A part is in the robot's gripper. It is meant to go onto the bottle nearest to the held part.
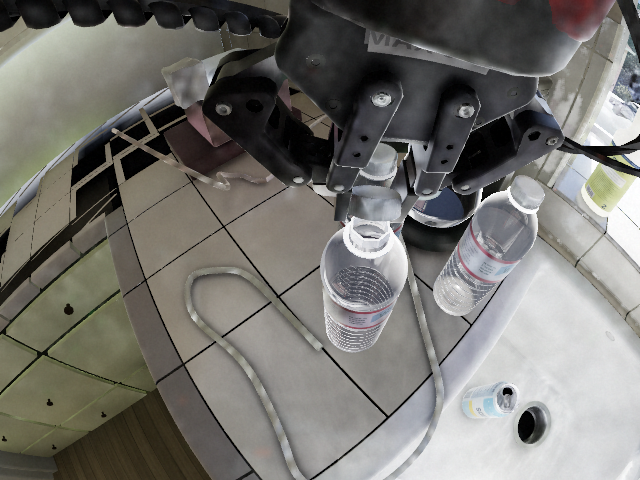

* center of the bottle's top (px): [370, 224]
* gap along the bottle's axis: 12.1 mm
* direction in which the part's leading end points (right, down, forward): [-0.02, 0.90, 0.43]
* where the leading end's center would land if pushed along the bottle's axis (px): [371, 225]
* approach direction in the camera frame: [0.05, 0.59, 0.81]
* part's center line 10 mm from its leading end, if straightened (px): [375, 198]
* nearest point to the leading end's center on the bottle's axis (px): [372, 210]
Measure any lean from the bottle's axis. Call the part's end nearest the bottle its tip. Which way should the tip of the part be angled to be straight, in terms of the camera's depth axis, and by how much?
Away from the camera, 29°
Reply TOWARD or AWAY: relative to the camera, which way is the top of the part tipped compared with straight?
AWAY
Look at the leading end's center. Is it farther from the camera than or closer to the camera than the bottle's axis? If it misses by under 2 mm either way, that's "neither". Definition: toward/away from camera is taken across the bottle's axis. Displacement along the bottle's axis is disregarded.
neither
